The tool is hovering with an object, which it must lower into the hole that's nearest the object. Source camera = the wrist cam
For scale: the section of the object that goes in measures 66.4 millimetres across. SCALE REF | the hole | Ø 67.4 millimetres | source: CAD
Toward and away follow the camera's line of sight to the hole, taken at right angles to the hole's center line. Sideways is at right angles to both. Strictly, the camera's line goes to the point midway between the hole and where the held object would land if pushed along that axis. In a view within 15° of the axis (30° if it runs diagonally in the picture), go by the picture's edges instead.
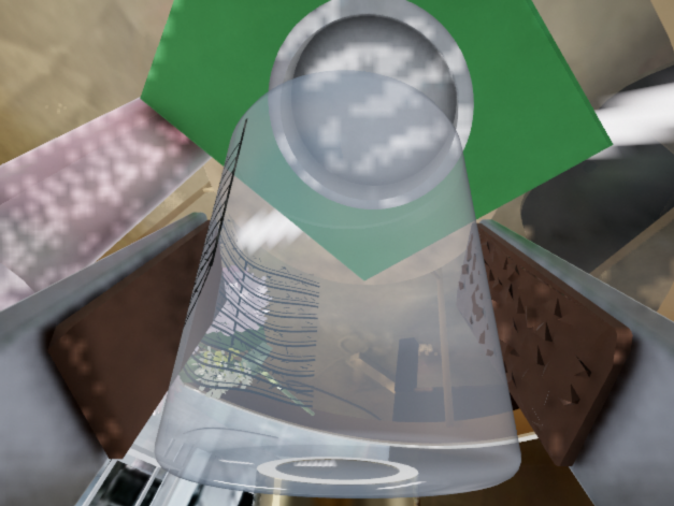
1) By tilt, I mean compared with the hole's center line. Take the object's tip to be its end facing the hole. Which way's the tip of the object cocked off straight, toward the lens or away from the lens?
Toward

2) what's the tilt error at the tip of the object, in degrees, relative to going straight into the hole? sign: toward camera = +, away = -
+15°

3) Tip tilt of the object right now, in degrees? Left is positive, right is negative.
+17°

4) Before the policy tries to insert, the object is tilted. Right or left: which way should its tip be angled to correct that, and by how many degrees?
Right, 17 degrees
